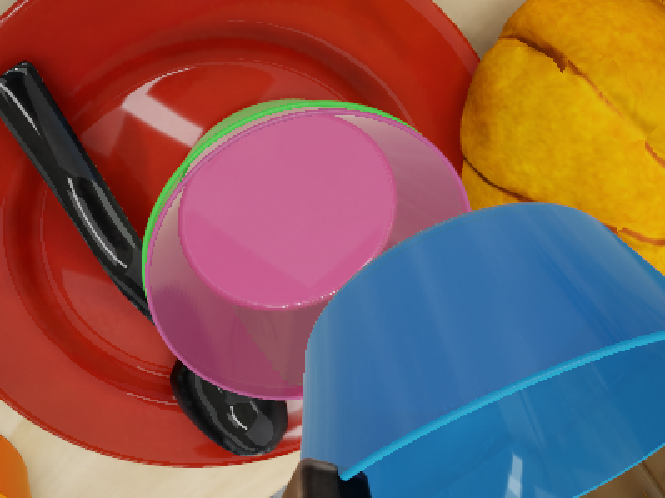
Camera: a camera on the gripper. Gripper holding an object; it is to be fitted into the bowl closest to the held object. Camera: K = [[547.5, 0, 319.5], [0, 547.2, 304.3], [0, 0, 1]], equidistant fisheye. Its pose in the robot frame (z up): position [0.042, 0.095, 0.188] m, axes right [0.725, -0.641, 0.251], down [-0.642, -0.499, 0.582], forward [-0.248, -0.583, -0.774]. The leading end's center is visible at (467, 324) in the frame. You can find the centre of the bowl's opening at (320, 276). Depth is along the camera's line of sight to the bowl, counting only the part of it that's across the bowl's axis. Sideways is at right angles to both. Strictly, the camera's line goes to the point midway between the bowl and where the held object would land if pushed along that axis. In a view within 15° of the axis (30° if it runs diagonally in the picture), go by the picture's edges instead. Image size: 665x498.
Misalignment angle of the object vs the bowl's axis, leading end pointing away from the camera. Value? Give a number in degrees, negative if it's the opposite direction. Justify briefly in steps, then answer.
If it were straight, the object would be seen about 49° from end-on
It's seen about 60° from end-on
Its back end leans 60 - 49 = 11° farther from the camera, so its leading end points closer to the camera
Answer: -11

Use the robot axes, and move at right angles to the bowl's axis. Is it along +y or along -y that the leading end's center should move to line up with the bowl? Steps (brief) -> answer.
Move right ≈ -32.0 mm, along [0.98, -0.22, 0.00]
Move farther from the camera ≈ -7.1 mm, along [-0.22, -0.98, 0.00]
y: -32.0 × -0.22 + -7.1 × -0.98 = 14.0 mm
Answer: +y

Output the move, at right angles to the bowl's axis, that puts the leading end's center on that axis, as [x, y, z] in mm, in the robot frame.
[-29.6, 14.0, 0.0]

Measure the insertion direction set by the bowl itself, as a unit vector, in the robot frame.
[0.00, 0.00, -1.00]

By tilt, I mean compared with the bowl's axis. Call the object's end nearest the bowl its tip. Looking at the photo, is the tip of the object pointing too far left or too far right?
It's pointing too far right.

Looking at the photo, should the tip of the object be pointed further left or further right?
It should be pointed further left.

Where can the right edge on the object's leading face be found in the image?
(610, 258)

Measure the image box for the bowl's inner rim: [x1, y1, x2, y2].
[151, 116, 469, 394]

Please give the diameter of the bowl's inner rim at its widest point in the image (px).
326 px

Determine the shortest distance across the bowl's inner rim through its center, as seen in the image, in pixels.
269 px

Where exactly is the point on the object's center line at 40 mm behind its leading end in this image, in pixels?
(520, 447)

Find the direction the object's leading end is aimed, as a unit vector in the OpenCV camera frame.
[-0.21, -0.77, 0.61]

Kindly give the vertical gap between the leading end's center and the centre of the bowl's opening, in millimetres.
47.4 mm

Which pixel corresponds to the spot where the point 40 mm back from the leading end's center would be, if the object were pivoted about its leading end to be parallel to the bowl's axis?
(538, 424)

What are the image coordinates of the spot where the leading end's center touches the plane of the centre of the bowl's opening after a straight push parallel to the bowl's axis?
(407, 242)
